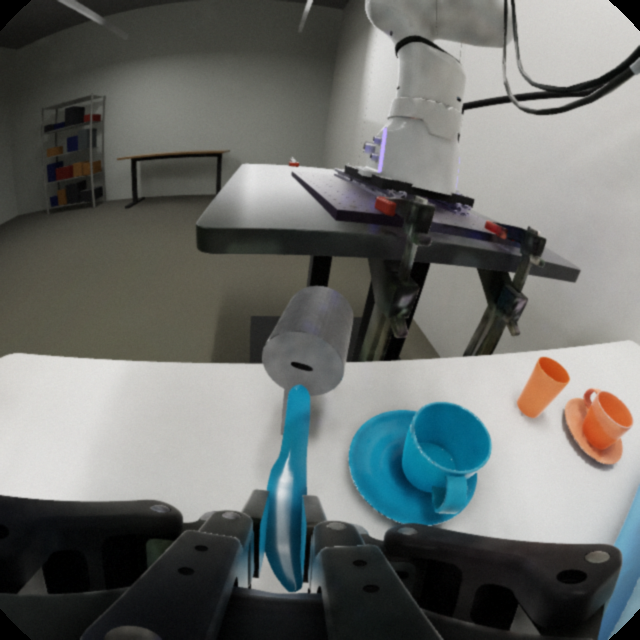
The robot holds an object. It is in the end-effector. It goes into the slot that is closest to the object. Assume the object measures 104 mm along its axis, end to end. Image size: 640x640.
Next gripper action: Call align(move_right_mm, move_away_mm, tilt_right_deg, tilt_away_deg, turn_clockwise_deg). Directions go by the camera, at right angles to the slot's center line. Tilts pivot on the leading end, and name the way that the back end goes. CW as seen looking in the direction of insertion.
align(-2.6, -3.6, -9, 2, 0)
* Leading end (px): (300, 385)
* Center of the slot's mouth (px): (301, 366)
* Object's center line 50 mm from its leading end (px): (292, 466)
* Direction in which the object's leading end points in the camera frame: [0.02, -0.54, 0.84]
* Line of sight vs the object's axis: 45.8 degrees
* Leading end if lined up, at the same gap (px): (297, 379)
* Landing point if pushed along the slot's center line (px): (304, 372)
